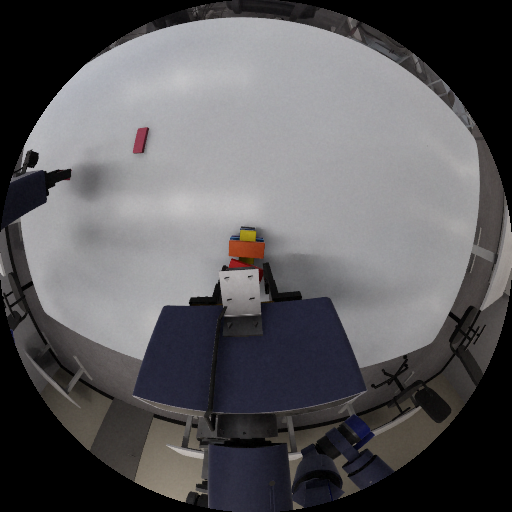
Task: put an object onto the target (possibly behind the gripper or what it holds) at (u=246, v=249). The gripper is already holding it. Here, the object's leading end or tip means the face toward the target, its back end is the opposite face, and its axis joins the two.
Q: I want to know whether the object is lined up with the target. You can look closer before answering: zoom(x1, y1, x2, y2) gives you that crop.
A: zoom(190, 230, 290, 330)
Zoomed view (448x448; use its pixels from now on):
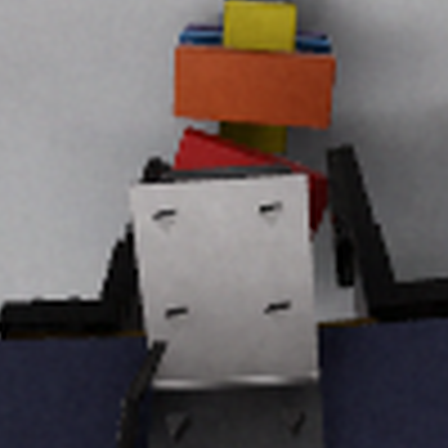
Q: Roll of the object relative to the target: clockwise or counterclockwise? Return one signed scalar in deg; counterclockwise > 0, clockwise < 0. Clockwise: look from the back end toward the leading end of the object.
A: -15.4
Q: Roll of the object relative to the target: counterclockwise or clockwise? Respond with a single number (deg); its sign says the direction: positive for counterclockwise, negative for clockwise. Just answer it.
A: -15.4
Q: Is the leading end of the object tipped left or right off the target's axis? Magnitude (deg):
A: Right, 0.4°
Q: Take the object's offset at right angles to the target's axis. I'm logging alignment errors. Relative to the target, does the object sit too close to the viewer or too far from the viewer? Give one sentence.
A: It sits too far from the viewer.
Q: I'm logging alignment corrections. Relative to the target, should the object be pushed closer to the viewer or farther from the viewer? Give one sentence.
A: It should be pushed closer to the viewer.
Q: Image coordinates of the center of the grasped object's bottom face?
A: (249, 181)
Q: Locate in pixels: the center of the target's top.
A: (253, 89)
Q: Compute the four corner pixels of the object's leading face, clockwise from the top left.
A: (186, 124), (335, 175), (310, 236), (165, 188)
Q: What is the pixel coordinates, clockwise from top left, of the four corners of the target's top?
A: (174, 47), (337, 59), (330, 130), (171, 119)
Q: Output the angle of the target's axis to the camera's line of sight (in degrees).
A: 16.3°
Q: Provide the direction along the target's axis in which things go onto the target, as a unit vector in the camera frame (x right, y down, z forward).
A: [-0.03, -0.31, 0.95]
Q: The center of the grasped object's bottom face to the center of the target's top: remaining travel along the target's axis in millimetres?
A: Hard to tell from this far: about 0 to 20 mm. A closer look would help.
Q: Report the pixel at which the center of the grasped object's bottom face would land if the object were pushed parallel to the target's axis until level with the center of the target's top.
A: (249, 179)
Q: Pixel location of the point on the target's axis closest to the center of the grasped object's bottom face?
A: (253, 91)
